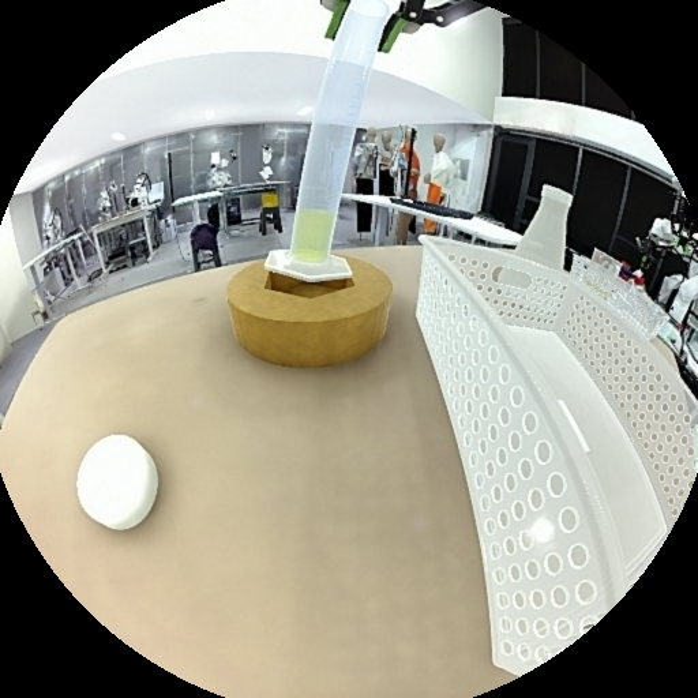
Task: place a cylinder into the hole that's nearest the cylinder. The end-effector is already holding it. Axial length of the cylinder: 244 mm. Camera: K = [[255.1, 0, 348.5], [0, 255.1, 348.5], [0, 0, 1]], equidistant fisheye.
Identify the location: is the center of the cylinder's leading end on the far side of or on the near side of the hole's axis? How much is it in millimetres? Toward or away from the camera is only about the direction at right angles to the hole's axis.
Hard to tell from this view: somewhere between 4.0 mm to the near side and 9.0 mm to the far side. A closer look or another angle would help.
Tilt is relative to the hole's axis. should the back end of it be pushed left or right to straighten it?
left
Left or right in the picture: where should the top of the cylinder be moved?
Left
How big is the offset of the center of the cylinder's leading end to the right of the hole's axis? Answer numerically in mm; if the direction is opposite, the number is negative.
-0.9
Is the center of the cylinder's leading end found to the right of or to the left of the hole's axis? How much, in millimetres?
left, 0.9 mm
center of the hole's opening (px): [309, 276]
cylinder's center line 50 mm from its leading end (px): [317, 205]
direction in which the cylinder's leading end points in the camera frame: [-0.20, 0.80, 0.57]
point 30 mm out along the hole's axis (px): [309, 241]
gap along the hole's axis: 8.2 mm
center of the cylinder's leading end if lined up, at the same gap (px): [309, 267]
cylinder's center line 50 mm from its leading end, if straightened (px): [308, 204]
